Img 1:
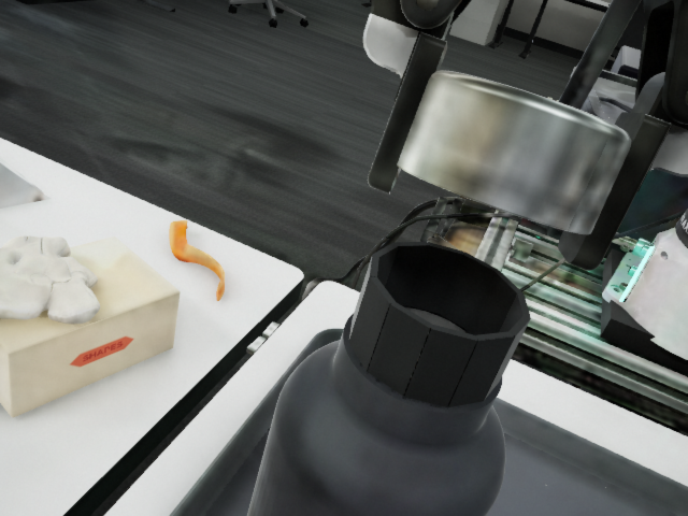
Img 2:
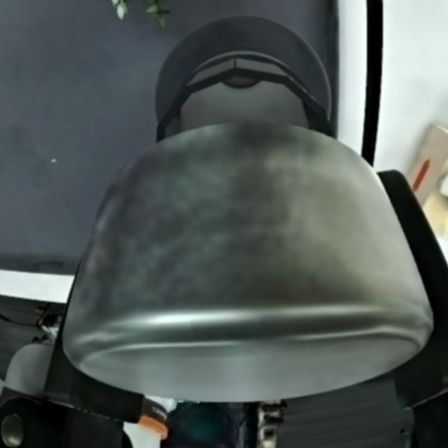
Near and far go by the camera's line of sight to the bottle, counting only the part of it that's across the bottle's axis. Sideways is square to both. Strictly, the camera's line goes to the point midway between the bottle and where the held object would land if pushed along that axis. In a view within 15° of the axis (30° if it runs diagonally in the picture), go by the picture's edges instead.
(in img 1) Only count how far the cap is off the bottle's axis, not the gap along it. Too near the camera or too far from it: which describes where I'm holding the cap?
Too far from it.

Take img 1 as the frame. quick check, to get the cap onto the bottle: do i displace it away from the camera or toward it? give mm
toward the camera, 4.2 mm

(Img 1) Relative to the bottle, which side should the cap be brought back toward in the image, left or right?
Left

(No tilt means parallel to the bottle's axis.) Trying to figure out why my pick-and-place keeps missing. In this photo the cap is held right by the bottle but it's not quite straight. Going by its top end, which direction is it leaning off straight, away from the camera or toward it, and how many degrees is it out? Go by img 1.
Away from the camera, 16.2°
